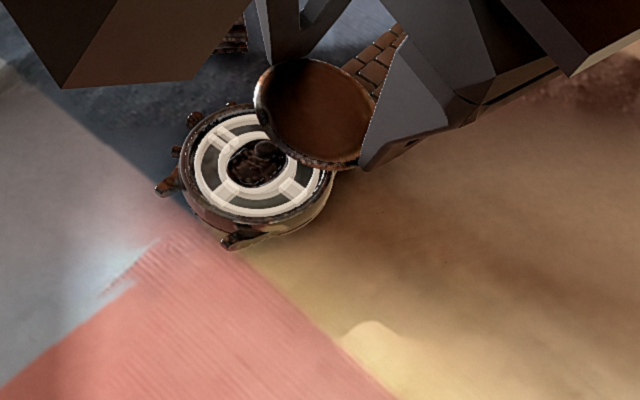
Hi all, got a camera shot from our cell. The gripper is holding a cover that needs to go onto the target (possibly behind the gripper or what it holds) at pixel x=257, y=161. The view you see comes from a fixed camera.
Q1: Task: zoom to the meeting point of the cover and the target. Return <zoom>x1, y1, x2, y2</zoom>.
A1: <zoom>170, 0, 540, 370</zoom>
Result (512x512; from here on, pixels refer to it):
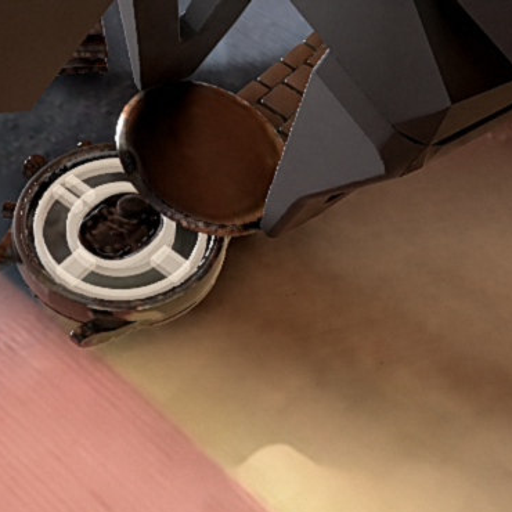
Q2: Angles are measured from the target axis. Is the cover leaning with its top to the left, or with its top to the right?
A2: Top to the right
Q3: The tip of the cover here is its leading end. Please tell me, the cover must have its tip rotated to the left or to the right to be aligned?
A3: To the right.
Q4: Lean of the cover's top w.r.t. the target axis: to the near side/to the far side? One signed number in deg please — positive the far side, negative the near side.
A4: -2
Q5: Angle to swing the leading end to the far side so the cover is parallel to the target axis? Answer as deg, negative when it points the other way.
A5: -2
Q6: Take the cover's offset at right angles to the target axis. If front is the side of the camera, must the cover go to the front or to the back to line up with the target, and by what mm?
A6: To the front, 13 mm.
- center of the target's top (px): [121, 222]
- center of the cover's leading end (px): [204, 158]
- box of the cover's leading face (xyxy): [115, 84, 290, 238]
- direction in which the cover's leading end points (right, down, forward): [-0.36, 0.50, 0.79]
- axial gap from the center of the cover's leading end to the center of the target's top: 6 mm
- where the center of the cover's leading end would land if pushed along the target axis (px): [203, 178]
